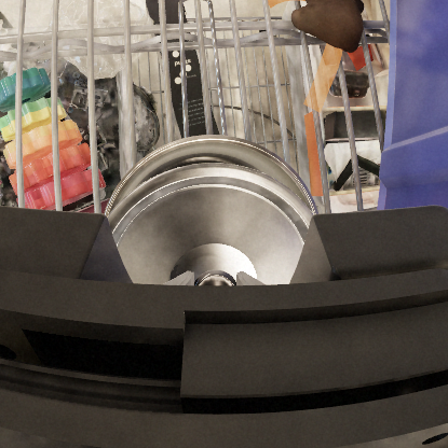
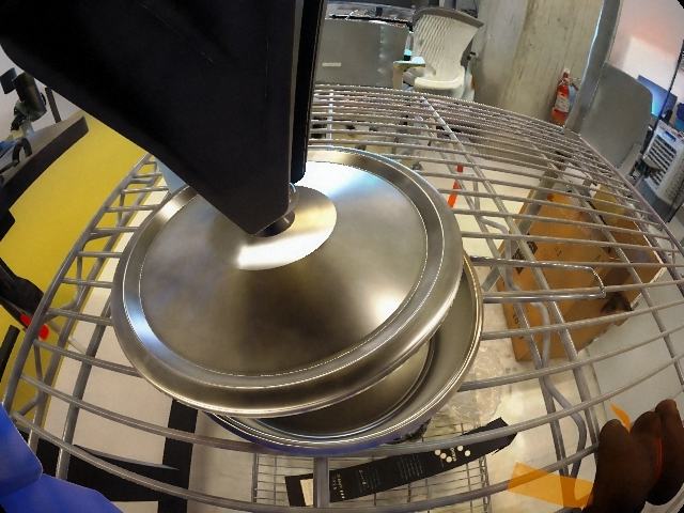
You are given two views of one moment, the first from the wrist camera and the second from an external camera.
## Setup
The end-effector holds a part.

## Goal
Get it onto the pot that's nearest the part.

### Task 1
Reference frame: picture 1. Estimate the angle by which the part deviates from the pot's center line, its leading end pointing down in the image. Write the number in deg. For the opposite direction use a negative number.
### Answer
-6
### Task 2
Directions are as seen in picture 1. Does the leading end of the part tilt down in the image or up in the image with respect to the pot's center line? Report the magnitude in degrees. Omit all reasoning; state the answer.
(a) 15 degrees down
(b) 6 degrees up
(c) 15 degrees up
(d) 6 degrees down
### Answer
b
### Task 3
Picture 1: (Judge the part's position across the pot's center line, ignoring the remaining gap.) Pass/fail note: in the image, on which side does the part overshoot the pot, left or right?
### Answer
Left
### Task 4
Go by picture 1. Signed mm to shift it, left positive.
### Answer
-3.0 mm
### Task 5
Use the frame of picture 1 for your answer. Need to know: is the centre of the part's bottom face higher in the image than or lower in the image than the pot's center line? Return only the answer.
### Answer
lower
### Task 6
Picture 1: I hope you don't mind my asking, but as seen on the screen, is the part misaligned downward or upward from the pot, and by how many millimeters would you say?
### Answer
Downward, 13.3 mm
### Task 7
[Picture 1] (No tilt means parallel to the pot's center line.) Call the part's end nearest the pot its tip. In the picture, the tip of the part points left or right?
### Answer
right
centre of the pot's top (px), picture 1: (215, 247)
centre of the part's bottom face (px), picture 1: (211, 282)
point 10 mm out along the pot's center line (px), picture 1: (219, 250)
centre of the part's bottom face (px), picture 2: (273, 233)
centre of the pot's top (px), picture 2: (319, 269)
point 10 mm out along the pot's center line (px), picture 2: (319, 245)
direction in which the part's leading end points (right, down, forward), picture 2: [0.06, 0.70, 0.71]
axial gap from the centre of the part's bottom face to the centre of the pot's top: 9.9 mm
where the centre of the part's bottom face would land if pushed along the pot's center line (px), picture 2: (277, 257)
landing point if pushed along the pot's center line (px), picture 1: (208, 277)
